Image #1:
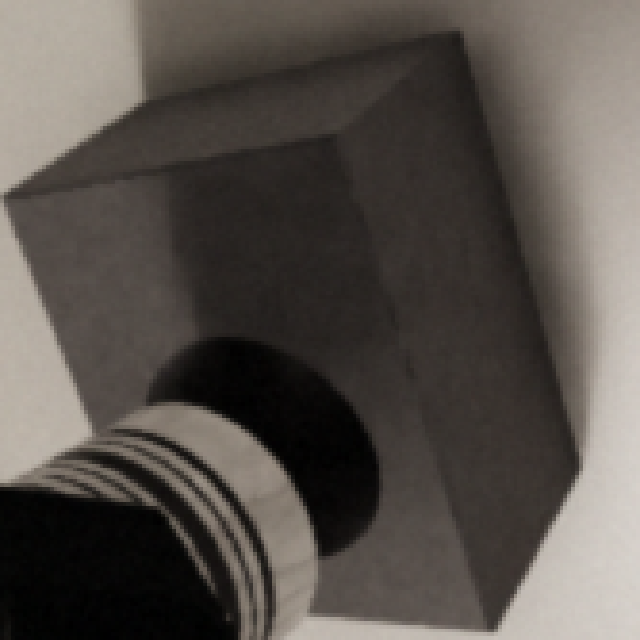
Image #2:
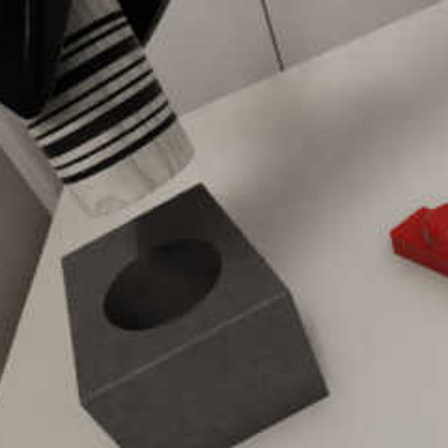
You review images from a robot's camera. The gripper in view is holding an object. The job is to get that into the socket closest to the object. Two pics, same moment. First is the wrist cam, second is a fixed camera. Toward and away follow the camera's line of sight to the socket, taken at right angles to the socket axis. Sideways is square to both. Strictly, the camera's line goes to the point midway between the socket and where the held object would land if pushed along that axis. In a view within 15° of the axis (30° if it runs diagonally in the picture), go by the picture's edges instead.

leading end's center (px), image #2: (139, 182)
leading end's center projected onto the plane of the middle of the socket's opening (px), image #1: (294, 419)
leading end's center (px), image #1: (201, 527)
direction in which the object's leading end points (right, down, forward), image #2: [0.46, 0.77, 0.44]
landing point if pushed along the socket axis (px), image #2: (180, 259)
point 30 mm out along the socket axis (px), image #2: (111, 197)
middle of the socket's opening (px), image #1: (257, 451)
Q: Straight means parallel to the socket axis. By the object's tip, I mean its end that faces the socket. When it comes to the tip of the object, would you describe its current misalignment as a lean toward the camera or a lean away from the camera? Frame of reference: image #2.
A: Toward
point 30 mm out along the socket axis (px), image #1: (155, 568)
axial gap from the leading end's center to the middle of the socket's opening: 27.7 mm
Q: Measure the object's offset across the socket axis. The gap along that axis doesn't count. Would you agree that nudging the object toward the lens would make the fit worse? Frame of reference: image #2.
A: No
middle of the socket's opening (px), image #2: (161, 281)
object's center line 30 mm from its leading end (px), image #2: (75, 74)
